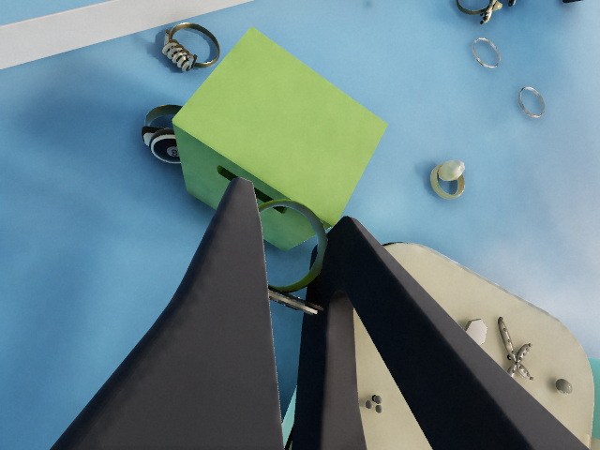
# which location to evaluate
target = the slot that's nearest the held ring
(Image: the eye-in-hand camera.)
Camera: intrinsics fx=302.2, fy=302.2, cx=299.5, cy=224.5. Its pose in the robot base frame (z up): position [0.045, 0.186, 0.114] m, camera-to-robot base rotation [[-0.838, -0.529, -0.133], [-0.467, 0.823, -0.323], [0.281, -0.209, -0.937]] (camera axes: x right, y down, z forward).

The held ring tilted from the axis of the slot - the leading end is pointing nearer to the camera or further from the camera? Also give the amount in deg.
5.3 degrees nearer
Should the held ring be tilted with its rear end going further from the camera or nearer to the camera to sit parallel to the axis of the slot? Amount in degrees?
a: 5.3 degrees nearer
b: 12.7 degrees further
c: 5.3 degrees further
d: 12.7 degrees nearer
a
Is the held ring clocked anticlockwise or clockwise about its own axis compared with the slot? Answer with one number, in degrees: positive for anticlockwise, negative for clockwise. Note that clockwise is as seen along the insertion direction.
-8.1
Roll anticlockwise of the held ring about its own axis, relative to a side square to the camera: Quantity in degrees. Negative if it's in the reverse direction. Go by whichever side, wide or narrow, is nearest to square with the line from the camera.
-17.0
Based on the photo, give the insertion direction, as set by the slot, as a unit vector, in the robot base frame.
[0.00, -1.00, 0.00]
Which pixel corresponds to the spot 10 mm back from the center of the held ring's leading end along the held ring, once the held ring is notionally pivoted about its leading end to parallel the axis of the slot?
(278, 242)
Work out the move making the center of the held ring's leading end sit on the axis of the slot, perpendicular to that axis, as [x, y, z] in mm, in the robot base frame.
[11.1, 0.0, -13.1]
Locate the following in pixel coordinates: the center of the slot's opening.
(252, 190)
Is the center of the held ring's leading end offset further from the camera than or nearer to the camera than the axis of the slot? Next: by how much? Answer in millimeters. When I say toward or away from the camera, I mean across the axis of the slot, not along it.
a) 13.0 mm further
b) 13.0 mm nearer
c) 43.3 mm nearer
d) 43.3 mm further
b
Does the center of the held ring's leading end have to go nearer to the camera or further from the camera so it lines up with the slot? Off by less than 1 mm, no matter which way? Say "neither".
further
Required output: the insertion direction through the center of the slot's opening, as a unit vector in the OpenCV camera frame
[0.47, -0.82, 0.32]
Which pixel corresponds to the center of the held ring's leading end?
(300, 204)
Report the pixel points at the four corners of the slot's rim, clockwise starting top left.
(217, 163), (289, 209), (283, 214), (216, 172)
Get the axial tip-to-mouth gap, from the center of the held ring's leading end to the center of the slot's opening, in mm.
1.3
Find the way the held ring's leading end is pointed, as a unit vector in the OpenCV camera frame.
[0.37, -0.91, 0.22]
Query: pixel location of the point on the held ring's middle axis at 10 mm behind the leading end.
(283, 246)
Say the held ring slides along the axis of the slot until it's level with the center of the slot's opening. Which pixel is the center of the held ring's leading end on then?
(303, 199)
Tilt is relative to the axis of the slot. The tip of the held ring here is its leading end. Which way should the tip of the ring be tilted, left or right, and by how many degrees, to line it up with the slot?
Right, 8.2 degrees
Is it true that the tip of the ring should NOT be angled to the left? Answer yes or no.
yes
